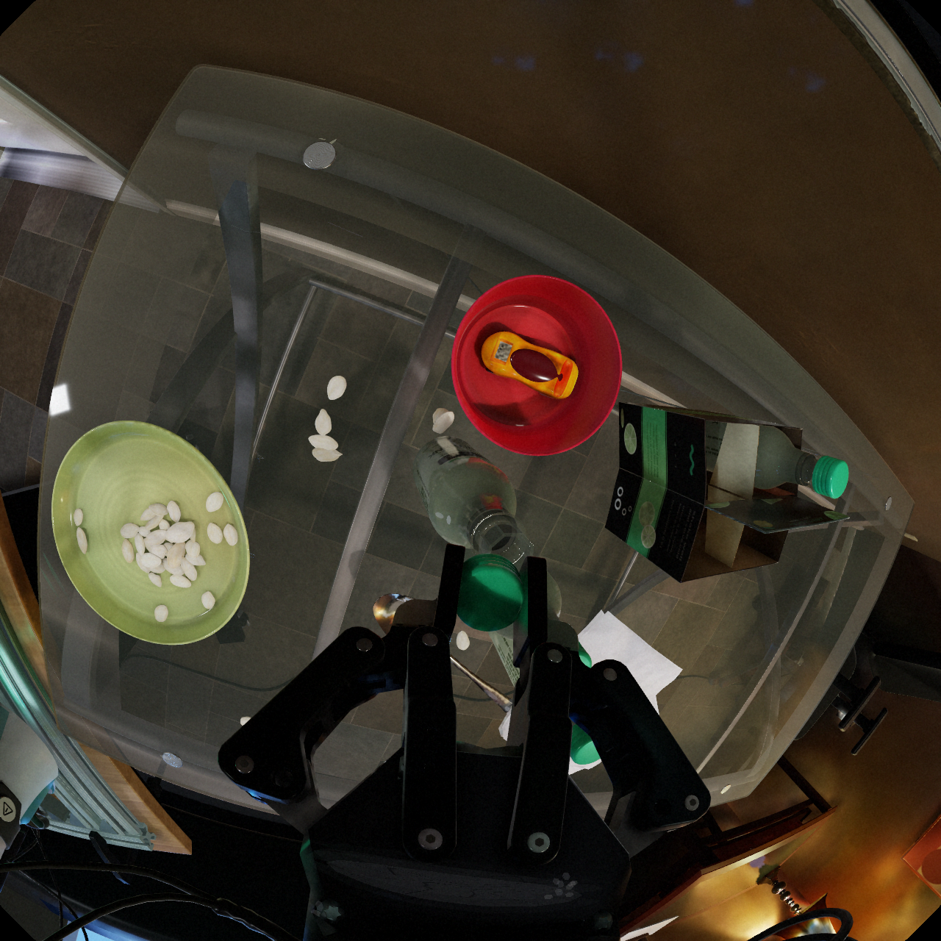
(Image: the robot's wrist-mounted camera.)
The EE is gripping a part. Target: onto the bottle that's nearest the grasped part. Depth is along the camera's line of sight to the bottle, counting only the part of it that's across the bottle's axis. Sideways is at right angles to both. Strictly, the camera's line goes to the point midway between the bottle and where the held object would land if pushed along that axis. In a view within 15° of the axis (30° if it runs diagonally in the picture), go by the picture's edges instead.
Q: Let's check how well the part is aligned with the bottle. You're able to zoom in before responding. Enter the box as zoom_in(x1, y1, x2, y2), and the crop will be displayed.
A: zoom_in(420, 500, 580, 660)
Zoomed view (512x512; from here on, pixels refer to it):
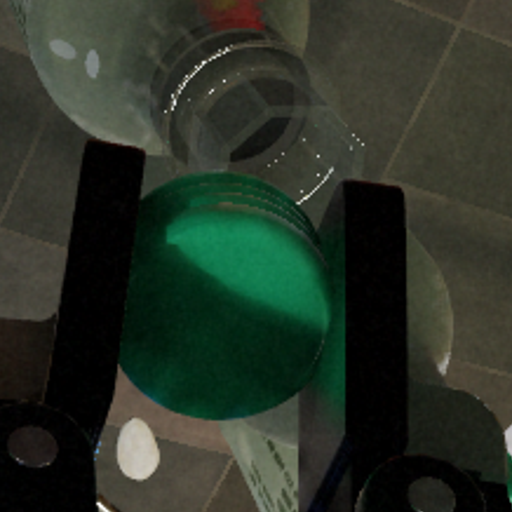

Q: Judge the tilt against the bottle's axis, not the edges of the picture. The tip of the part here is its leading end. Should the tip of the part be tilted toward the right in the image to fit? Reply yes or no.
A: no

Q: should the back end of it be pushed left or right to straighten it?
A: right

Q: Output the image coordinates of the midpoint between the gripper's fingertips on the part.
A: (225, 220)

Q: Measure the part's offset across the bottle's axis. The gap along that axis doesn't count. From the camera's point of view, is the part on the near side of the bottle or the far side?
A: The far side.

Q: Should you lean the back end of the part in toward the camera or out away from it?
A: away

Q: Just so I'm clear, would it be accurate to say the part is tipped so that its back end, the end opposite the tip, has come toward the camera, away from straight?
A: Yes

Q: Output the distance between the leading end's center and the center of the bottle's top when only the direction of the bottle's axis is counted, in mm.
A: 6.4 mm

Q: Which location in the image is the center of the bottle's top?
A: (290, 177)

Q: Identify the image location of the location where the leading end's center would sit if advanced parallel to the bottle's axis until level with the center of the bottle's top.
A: (202, 244)

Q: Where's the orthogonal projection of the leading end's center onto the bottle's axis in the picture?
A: (306, 199)

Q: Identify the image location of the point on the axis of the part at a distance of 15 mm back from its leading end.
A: (222, 318)

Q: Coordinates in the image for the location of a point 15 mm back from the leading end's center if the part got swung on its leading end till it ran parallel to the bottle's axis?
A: (249, 328)

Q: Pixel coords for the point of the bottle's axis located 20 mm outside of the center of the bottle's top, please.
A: (343, 248)

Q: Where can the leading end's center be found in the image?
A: (215, 267)

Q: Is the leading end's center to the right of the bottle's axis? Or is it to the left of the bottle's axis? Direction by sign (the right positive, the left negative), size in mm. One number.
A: -13.8
